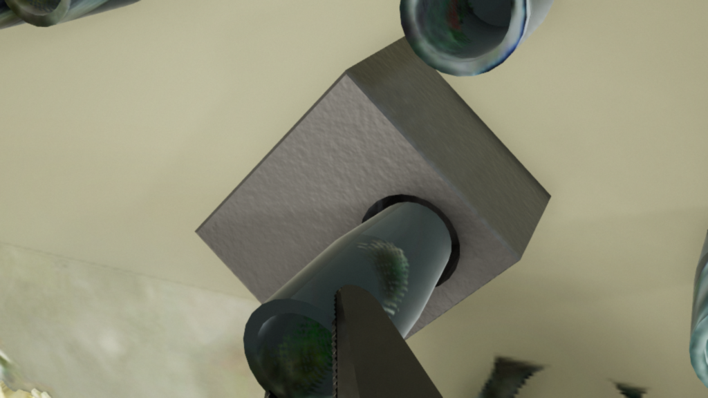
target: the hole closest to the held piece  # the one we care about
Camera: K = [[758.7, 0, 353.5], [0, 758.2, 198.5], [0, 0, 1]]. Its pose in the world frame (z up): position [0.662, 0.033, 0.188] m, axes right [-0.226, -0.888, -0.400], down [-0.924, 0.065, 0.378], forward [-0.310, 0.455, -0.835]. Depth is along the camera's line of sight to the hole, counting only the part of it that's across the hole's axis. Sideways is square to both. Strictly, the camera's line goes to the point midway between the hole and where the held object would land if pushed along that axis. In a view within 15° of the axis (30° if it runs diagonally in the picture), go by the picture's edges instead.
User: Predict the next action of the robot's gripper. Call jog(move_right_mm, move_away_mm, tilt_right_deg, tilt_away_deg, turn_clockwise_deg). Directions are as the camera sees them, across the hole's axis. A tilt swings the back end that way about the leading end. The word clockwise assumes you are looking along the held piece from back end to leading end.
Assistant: jog(-0.2, 3.4, 2, 0, 0)
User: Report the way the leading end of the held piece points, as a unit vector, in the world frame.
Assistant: [-0.03, -0.02, -1.00]
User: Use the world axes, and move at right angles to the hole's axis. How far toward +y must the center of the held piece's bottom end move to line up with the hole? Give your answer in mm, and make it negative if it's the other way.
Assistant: 3
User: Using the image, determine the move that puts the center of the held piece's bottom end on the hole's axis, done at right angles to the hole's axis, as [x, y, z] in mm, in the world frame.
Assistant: [-2.2, 2.6, 0.0]
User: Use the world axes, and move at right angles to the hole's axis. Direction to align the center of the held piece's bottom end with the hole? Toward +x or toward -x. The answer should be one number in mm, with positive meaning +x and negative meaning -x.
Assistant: -2
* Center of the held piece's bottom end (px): [412, 240]
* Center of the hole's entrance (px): [408, 243]
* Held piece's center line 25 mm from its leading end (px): [367, 289]
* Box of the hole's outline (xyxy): [360, 194, 459, 290]
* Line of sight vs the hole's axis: 33°
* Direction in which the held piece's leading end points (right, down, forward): [0.43, -0.35, 0.83]
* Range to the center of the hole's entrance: 17.9 cm
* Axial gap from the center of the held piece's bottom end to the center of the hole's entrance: 3 mm
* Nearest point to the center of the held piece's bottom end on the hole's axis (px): [404, 249]
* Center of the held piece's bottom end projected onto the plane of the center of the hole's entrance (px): [416, 234]
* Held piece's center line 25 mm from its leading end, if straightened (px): [370, 292]
